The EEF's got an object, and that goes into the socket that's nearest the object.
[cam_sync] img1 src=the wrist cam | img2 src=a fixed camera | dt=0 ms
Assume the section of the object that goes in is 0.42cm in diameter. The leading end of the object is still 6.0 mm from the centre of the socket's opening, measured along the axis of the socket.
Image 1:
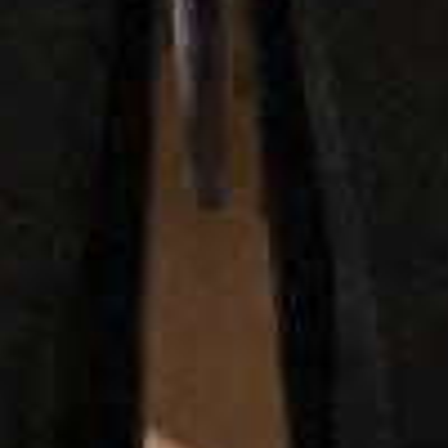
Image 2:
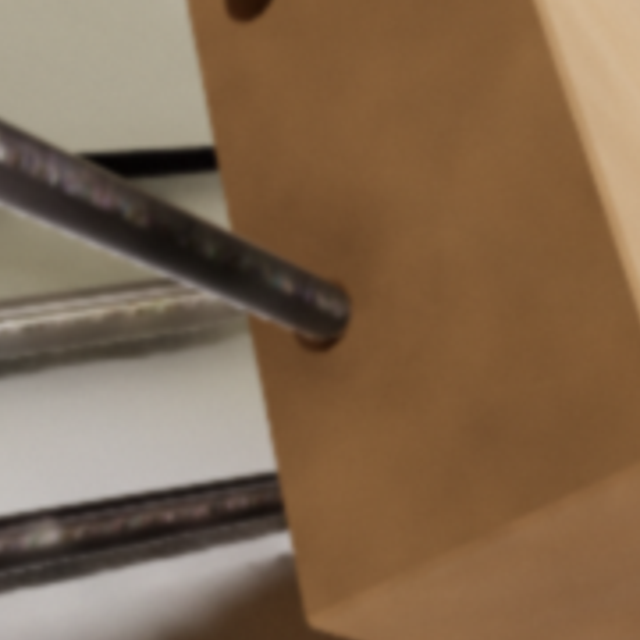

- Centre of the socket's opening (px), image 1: (283, 198)
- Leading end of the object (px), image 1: (208, 196)
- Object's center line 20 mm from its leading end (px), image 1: (206, 102)
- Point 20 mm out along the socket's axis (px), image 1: (290, 104)
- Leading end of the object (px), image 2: (338, 317)
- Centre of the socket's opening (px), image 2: (321, 315)
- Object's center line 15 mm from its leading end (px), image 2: (190, 249)
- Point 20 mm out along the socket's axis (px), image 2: (126, 226)
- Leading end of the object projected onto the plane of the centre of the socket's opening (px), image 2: (394, 343)
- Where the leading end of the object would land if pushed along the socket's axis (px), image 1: (208, 223)
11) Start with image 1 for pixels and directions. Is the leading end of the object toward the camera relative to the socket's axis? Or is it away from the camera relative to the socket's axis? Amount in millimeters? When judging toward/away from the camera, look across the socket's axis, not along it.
2.7 mm toward
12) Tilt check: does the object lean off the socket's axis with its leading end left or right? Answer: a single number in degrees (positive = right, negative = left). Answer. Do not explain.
1
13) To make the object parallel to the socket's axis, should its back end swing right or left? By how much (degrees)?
1° right
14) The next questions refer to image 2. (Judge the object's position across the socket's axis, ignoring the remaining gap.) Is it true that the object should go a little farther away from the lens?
Yes
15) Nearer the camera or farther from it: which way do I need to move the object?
Farther from it.
